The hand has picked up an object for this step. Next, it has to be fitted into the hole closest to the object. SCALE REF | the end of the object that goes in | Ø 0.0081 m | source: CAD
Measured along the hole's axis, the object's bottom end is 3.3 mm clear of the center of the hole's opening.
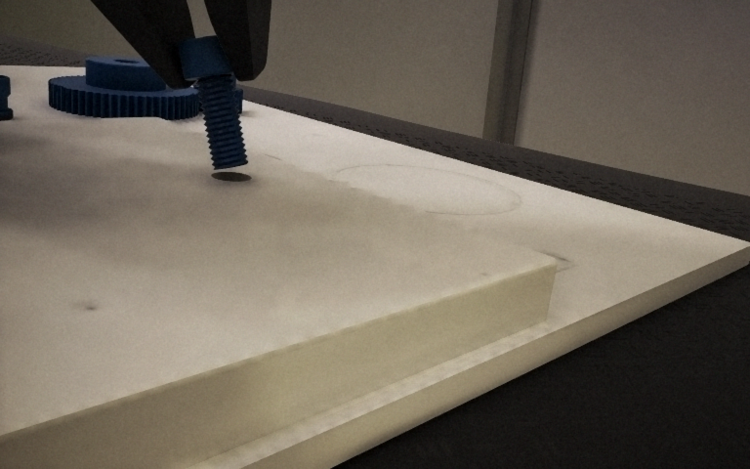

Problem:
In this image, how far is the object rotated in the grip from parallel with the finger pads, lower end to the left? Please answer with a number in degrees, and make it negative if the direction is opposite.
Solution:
-2
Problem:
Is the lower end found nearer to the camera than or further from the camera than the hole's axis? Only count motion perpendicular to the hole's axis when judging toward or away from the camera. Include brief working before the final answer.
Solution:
Lower end at (230, 166), hole at (231, 176)
Gap along the axis ≈ 3.3 mm
Pushed straight in, it lands at (230, 180)
Its miss has a component of 4.6 px nearer to the camera
Scale that way ≈ 1.05 px/mm
Offset = 4.6 / 1.05 = 4.4 mm
Answer: Nearer
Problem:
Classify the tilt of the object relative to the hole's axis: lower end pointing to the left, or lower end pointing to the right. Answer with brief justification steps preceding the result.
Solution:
Lower end at (230, 166)
20 mm back along its center line: (213, 76)
If it were straight, that would be at (235, 76)
The difference has a component of 21.9 px to the left
At about 4.68 px/mm, that's 21.9 / 4.68 = 4.7 mm
Its back end leans asin(4.7 / 20) = 14° that way, so its lower end points to the right
Answer: Right
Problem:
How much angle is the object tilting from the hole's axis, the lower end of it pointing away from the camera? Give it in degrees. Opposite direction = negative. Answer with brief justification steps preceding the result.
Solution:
If it were straight, the object would be seen about 77° from end-on
It's seen about 86° from end-on
Its back end leans 86 - 77 = 9° further from the camera, so its lower end points nearer to the camera
Answer: -9
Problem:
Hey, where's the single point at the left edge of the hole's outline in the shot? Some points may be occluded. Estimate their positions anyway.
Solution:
(211, 174)
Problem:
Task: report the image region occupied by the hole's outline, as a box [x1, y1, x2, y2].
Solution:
[211, 171, 251, 181]
